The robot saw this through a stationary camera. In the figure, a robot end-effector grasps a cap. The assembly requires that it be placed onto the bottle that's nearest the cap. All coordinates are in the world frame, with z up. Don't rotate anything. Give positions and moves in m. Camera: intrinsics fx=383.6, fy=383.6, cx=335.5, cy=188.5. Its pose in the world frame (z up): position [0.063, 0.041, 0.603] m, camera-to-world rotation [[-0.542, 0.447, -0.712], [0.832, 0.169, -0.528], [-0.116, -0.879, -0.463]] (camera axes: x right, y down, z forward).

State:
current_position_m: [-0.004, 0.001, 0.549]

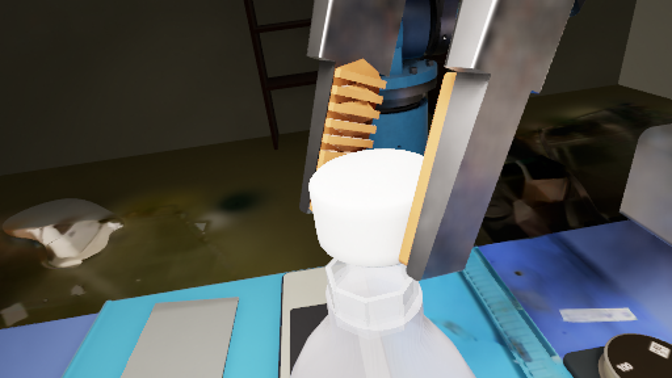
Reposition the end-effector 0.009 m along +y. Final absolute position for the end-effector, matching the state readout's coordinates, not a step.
[-0.004, 0.010, 0.549]

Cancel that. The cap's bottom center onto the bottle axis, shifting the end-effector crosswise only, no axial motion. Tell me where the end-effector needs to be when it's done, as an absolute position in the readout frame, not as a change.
[-0.003, -0.002, 0.549]
